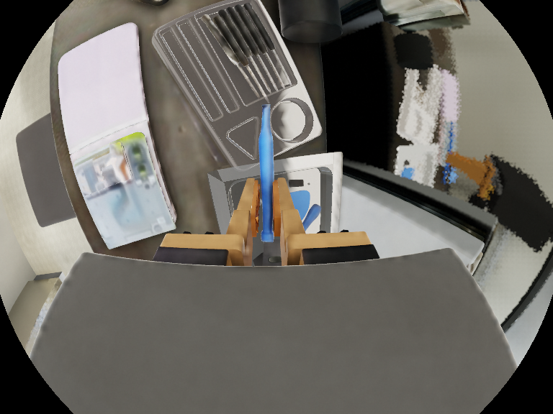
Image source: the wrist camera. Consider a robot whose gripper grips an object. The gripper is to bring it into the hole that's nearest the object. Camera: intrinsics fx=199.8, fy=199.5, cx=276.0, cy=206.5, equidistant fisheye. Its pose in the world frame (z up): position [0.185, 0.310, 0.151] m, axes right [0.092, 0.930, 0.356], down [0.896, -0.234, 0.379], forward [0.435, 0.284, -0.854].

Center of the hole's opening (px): (275, 259)
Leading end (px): (267, 242)
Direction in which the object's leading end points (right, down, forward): [0.00, 0.88, 0.47]
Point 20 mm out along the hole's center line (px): (275, 241)
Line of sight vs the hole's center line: 37°
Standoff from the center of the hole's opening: 20 mm
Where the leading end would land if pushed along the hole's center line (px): (268, 260)
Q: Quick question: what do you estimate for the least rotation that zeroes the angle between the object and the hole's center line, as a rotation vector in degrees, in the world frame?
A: [1, 9, 4]
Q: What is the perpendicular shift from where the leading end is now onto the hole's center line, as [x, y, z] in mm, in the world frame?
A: [0.3, 4.9, 1.4]
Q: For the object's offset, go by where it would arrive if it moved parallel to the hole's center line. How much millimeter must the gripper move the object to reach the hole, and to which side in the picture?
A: 5 mm to the right
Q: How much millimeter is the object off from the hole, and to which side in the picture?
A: 5 mm to the left
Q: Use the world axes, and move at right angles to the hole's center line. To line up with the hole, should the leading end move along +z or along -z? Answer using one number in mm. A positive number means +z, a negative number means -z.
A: 1
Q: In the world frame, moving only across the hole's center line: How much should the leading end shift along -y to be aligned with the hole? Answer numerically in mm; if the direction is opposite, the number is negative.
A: -5
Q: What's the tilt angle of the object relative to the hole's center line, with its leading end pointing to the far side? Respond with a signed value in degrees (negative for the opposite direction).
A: -10
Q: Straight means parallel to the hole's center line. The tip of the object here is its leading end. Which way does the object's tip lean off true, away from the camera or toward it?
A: Toward
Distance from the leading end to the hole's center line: 5 mm
